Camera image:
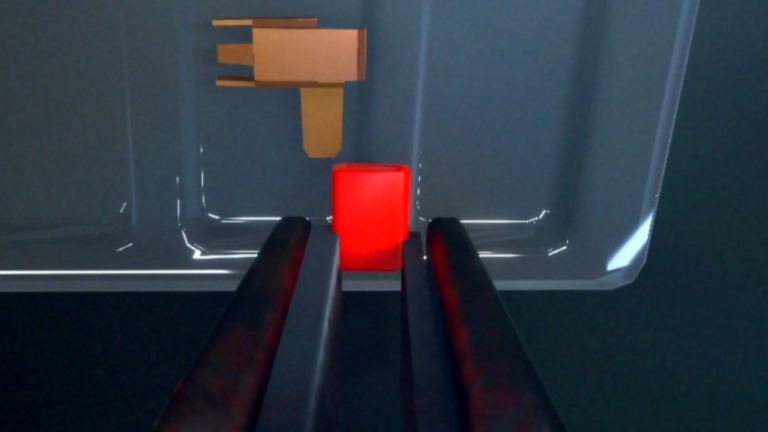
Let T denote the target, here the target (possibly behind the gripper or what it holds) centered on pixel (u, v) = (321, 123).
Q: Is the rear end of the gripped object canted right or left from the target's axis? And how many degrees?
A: 6.9 degrees left

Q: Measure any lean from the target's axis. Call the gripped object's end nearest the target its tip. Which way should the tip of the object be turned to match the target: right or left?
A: Left
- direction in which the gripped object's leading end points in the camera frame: [0.00, -0.30, 0.95]

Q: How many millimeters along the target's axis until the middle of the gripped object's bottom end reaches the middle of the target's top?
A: Unclear when looking along the axis: probably 0 to 11 mm. A look from the side would settle it.
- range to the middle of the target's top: 7.6 cm

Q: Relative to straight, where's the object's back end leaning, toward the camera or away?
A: It's leaning toward the camera.

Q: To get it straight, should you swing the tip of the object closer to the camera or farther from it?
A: closer

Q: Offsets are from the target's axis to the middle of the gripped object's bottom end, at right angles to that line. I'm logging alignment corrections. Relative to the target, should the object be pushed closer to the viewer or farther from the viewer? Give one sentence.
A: It should be pushed closer to the viewer.

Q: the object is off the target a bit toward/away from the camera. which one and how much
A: away, 10 mm
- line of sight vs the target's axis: 12.5 degrees
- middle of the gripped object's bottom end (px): (370, 211)
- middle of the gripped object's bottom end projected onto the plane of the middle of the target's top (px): (366, 199)
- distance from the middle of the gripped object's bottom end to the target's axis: 10 mm
